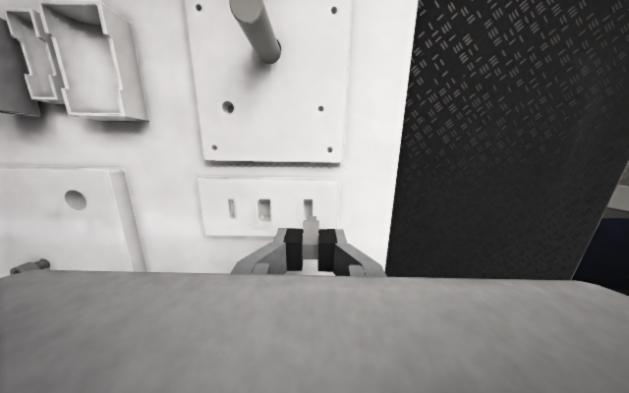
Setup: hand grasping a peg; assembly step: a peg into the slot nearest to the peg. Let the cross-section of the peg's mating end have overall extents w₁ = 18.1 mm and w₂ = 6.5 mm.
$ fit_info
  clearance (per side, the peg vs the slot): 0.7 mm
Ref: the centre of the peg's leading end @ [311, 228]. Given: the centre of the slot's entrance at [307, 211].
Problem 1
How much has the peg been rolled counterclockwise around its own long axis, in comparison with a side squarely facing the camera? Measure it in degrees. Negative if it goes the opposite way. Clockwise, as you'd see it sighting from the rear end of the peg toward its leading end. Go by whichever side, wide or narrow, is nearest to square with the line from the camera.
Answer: 2
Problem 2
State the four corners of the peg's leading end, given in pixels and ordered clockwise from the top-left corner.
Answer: [306, 216], [316, 216], [316, 240], [306, 240]
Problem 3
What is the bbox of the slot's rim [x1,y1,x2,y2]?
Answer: [303, 199, 312, 223]
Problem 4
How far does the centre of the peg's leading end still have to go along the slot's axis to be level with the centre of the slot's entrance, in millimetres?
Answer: Unclear at this size: about 28 to 45 mm. A closer look would settle it.
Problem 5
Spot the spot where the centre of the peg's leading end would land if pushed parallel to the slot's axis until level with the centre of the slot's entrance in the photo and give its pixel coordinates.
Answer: [312, 211]
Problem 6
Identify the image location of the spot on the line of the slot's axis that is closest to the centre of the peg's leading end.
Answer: [305, 228]
